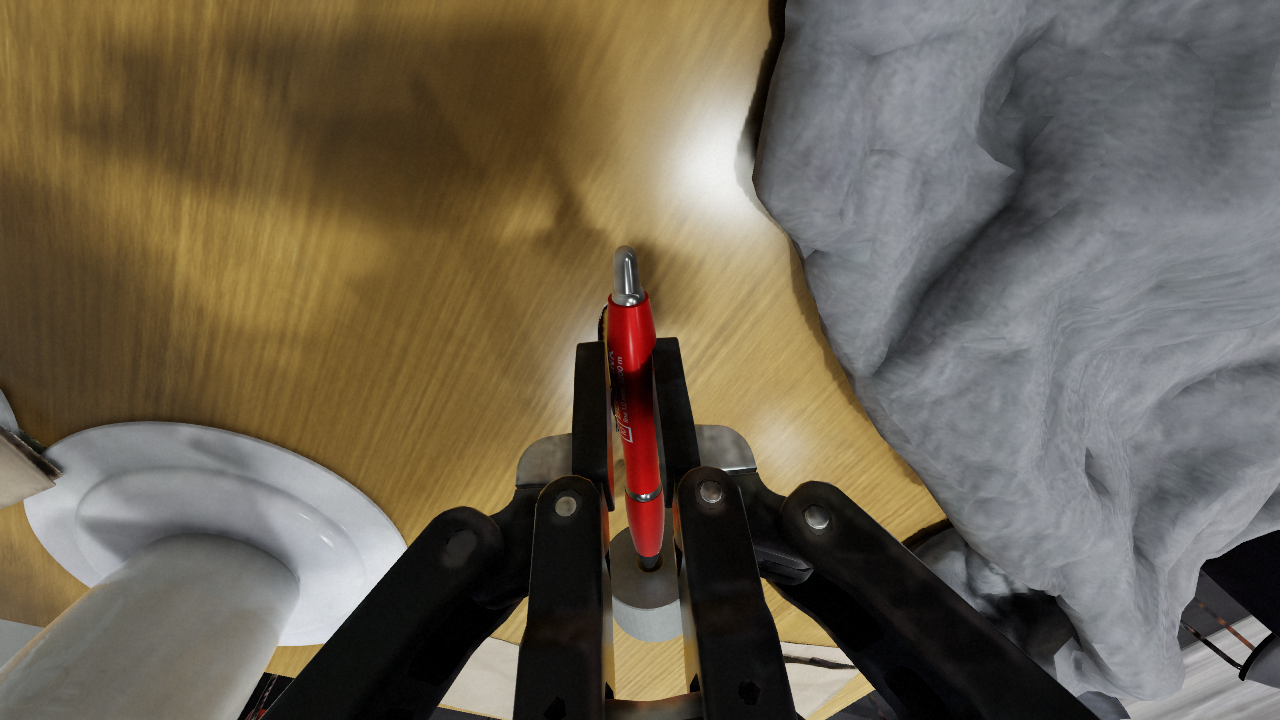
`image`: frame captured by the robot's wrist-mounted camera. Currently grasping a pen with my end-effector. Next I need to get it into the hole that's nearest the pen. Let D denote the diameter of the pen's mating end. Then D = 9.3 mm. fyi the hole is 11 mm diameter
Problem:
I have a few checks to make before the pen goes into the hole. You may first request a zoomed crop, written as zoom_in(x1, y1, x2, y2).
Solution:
zoom_in(580, 500, 720, 640)
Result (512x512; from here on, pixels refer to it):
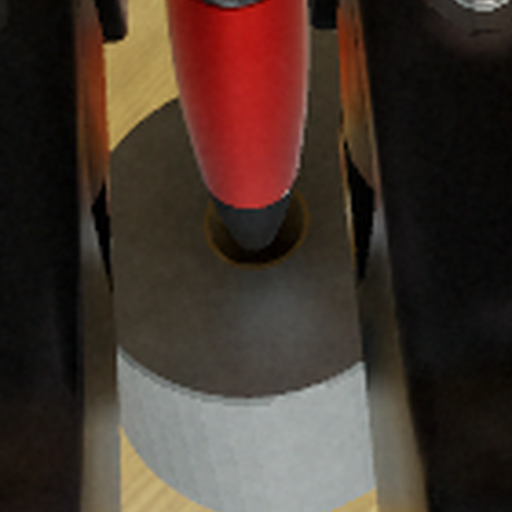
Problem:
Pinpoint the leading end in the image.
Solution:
(255, 232)
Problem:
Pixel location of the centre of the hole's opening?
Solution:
(256, 221)
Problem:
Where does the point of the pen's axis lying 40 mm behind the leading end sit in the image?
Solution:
(237, 22)
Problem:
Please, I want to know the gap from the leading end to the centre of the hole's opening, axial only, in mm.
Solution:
5 mm
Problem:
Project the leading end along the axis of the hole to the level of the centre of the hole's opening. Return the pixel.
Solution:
(259, 258)
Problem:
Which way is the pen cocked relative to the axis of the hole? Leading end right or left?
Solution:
left
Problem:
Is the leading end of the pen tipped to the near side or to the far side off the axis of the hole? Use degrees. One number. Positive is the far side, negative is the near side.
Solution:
8
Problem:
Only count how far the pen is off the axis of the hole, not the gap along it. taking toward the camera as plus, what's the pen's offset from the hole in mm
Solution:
+5 mm
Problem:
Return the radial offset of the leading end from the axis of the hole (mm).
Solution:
5 mm
